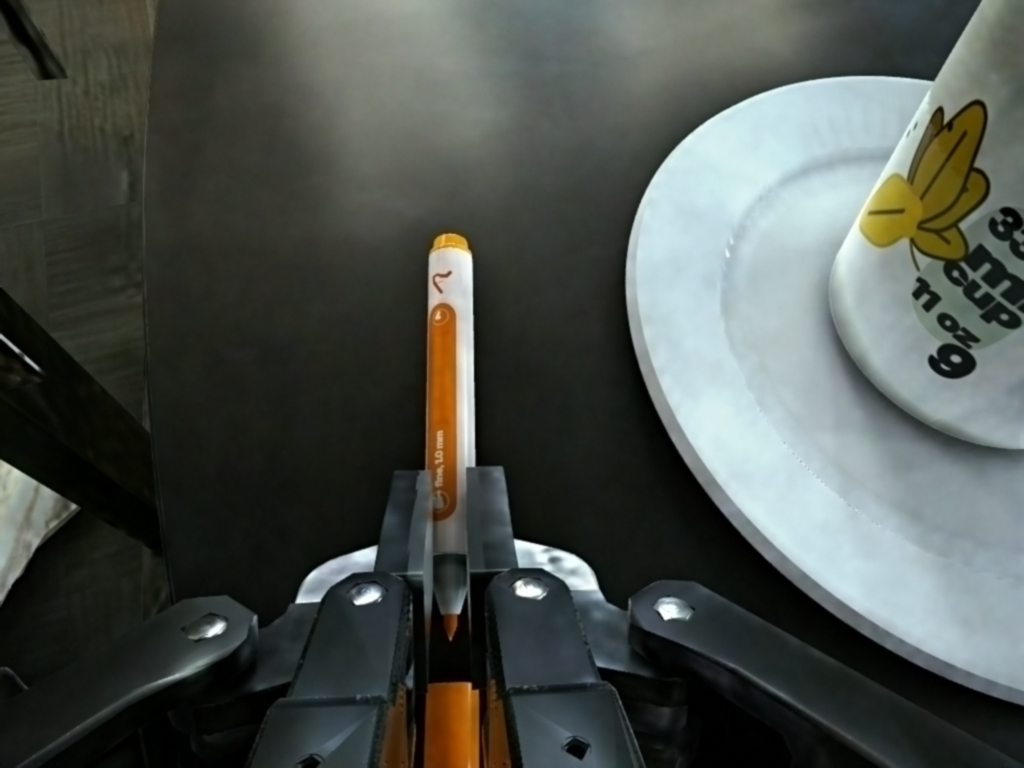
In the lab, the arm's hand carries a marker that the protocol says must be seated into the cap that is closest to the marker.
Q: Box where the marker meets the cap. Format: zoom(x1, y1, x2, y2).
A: zoom(330, 460, 580, 710)
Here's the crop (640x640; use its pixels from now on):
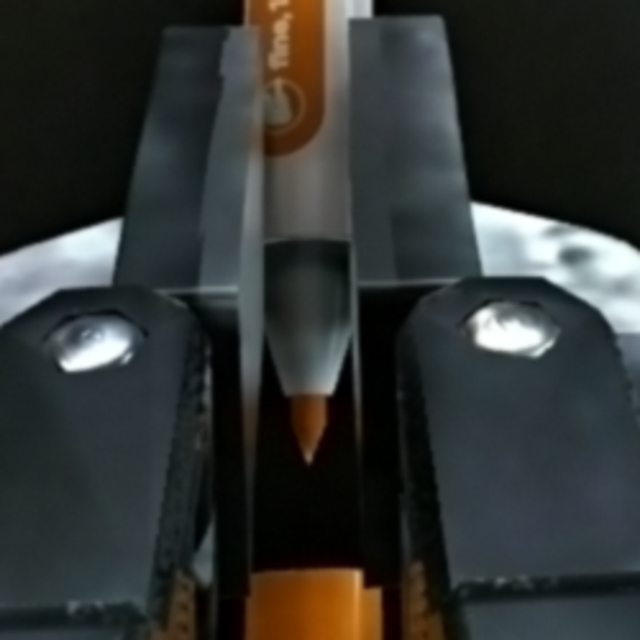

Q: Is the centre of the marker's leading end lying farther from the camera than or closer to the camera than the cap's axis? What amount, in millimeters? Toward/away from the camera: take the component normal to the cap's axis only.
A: Can't tell exactly from this view: somewhere between 14.0 mm closer and 1.0 mm closer. I'd look again from closer, or from another side.

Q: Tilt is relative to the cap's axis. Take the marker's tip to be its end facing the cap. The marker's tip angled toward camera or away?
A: away

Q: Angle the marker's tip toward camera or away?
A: toward

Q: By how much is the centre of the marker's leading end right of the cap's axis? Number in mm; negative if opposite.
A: -0.5

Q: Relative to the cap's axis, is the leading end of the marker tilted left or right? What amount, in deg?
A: right, 1 degree

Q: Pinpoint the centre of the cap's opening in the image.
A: (314, 574)

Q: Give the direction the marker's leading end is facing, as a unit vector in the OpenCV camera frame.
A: [0.04, 0.92, -0.38]

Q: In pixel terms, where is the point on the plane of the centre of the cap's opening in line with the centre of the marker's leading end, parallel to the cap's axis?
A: (307, 567)
